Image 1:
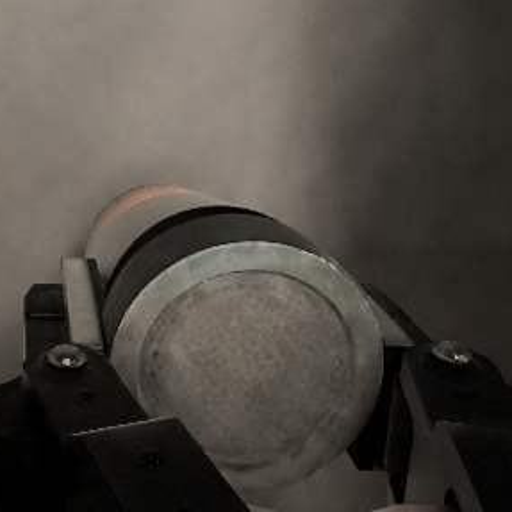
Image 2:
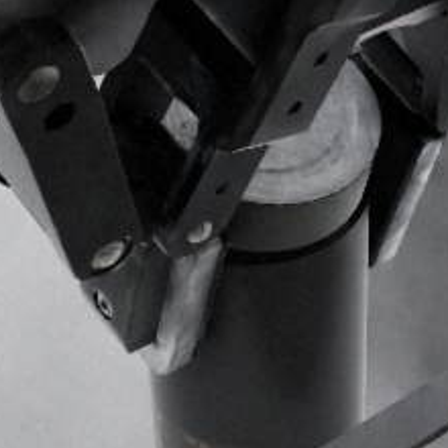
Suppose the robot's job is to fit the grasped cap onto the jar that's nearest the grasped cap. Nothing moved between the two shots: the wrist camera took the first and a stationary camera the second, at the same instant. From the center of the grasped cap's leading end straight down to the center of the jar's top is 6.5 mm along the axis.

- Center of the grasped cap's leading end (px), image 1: [225, 333]
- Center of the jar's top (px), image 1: [220, 325]
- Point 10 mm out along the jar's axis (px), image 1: [232, 338]
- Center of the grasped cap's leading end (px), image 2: [246, 156]
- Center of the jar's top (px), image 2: [250, 186]
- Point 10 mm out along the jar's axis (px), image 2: [248, 139]
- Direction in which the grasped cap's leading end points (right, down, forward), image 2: [-0.16, 0.63, 0.76]
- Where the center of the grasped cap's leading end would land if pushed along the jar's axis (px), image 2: [247, 186]
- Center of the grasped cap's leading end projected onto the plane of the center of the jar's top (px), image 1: [217, 325]
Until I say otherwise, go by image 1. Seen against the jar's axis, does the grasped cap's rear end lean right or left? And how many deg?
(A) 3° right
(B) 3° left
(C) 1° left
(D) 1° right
A
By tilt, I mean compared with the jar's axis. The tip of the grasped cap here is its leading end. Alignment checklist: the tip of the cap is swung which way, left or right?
left
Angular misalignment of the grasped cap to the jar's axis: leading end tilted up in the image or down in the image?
Up
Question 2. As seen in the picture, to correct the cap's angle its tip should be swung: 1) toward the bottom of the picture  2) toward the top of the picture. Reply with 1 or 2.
1
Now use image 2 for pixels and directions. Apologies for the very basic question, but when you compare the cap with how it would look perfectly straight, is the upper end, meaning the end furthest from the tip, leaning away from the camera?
No
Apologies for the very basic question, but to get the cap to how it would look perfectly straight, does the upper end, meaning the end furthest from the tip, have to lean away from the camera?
Yes
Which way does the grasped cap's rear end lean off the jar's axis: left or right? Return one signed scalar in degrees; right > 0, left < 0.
+11
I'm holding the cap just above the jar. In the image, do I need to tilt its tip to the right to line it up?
Yes
